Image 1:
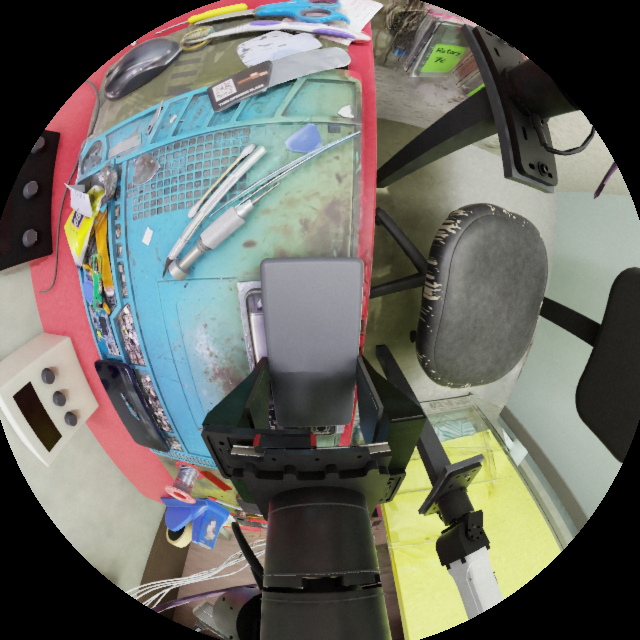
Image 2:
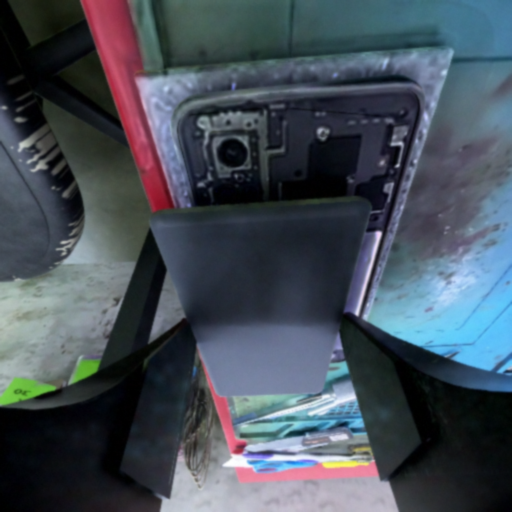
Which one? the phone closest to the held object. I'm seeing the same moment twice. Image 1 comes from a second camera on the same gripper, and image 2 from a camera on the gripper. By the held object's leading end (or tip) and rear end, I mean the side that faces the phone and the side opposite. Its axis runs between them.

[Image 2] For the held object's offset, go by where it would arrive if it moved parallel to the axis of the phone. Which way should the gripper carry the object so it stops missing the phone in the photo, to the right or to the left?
It should carry it to the right.

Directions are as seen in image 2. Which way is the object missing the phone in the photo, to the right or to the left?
It's missing it to the left.

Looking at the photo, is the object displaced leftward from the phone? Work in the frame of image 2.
Yes

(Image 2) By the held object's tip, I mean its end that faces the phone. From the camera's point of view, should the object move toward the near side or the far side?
Toward the near side.
